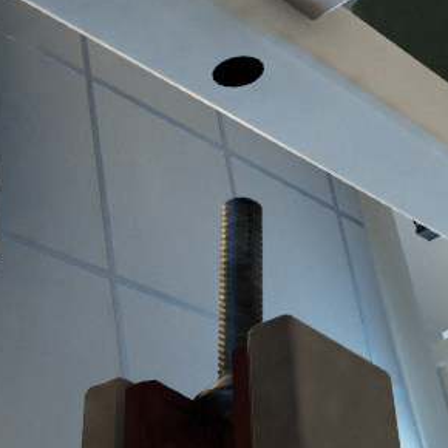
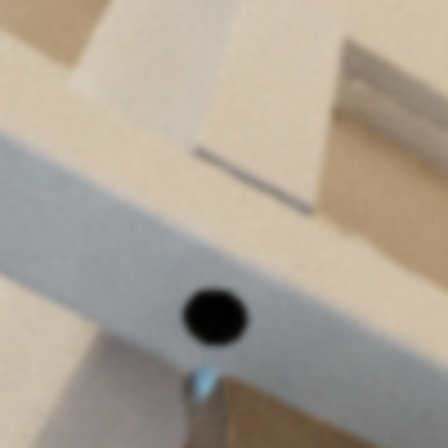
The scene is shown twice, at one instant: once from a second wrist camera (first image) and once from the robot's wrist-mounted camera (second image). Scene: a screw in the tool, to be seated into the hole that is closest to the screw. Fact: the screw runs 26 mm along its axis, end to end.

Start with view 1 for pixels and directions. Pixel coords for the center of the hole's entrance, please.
[238, 71]
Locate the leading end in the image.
[241, 205]
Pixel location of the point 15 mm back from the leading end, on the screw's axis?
[240, 321]
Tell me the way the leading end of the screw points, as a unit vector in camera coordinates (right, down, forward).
[0.01, -0.76, 0.65]
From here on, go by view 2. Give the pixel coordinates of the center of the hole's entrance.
[215, 317]
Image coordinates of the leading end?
[209, 385]
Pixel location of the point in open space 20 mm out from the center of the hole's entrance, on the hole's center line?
[190, 425]
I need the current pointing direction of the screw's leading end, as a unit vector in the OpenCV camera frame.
[-0.08, -0.48, 0.88]
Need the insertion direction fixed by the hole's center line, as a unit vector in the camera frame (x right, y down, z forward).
[0.10, -0.47, 0.88]
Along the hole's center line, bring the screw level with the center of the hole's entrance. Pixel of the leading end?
[230, 294]
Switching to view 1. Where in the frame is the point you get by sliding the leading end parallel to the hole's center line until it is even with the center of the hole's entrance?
[218, 83]
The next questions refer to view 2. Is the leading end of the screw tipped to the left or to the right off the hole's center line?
Left
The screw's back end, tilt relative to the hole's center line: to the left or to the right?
Right
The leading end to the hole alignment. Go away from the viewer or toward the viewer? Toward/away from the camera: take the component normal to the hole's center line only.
Away
